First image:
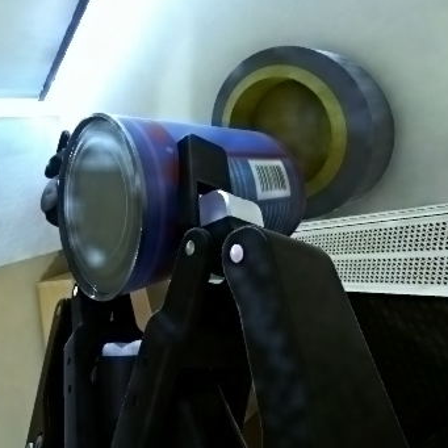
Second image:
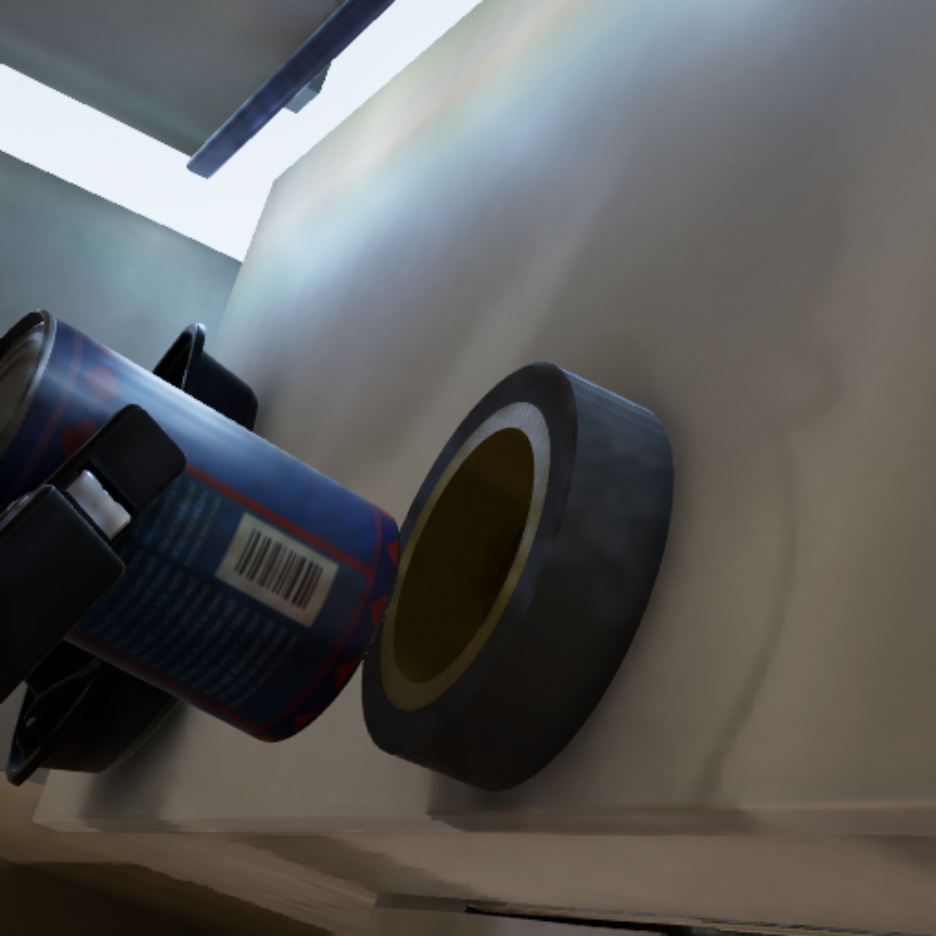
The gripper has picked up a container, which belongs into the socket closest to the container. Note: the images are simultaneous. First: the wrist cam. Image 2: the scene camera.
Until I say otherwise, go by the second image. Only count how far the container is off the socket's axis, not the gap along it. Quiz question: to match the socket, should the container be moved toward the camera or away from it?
Toward it
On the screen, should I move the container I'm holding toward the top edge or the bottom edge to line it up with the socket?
top
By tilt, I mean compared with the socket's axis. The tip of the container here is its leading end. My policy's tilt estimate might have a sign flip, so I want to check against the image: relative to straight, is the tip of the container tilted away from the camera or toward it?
The tip is tilted away from the camera.
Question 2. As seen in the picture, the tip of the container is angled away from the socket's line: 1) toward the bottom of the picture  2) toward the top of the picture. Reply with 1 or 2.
1
